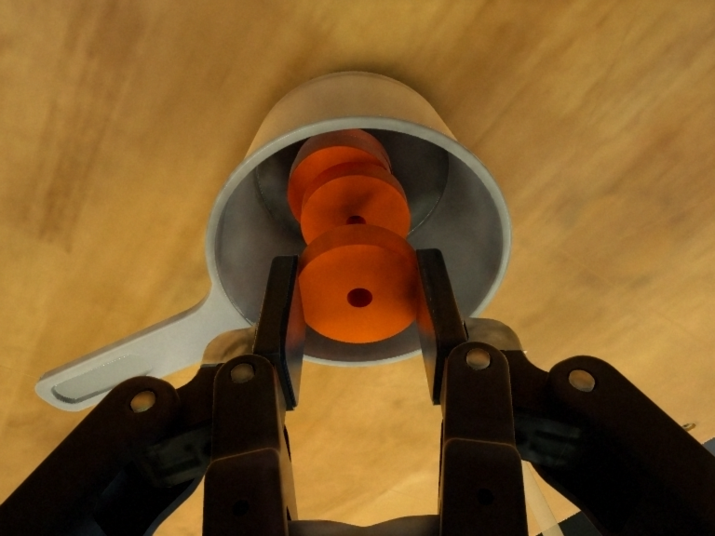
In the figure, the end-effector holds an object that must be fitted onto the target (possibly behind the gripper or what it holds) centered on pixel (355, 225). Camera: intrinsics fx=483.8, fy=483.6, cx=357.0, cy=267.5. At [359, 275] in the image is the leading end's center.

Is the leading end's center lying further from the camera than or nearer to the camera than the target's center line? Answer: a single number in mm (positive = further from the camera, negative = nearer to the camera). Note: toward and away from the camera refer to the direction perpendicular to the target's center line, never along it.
1.9
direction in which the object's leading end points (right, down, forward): [-0.01, -0.61, 0.79]
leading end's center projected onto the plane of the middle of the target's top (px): [355, 230]
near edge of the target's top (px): [351, 174]

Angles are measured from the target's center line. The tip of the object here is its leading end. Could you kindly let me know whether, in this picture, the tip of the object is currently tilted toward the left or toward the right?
The tip is tilted toward the right.

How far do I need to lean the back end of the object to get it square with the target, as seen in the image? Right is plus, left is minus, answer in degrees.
2°

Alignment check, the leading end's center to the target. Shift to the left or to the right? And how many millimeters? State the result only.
right, 0.2 mm

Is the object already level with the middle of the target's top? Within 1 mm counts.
no
